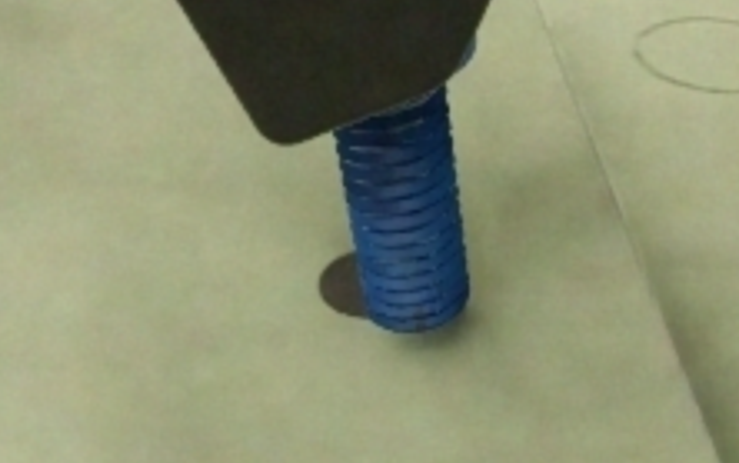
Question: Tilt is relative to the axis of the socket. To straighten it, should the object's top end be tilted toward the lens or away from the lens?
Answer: Toward the lens, 4 degrees.

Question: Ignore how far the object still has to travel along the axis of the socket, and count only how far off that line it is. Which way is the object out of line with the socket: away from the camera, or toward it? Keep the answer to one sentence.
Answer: It is out of line toward the camera.

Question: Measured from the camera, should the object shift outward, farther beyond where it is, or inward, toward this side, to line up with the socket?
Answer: Outward

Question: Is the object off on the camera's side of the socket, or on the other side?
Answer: the camera's side

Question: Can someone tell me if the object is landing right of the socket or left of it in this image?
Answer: It's landing right of it.

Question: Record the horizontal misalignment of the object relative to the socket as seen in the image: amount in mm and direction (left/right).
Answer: 3.4 mm right

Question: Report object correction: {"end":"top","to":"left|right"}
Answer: {"end":"top","to":"right"}

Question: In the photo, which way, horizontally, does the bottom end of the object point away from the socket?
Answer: Right

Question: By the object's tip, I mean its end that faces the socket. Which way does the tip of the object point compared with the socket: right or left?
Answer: Right
